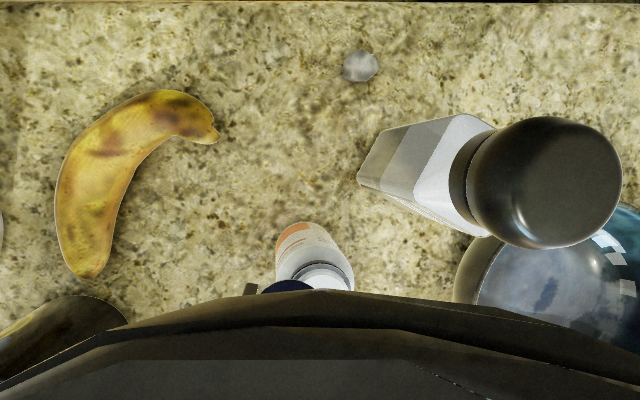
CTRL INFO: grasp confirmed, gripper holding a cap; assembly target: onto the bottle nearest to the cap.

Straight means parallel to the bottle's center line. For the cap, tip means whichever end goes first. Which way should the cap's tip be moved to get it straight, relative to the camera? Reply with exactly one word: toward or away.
toward
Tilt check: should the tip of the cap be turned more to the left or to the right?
right
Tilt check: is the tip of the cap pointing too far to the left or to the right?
left
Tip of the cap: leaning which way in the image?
Left
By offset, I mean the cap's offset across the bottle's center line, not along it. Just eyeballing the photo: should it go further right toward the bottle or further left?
It should go further right.
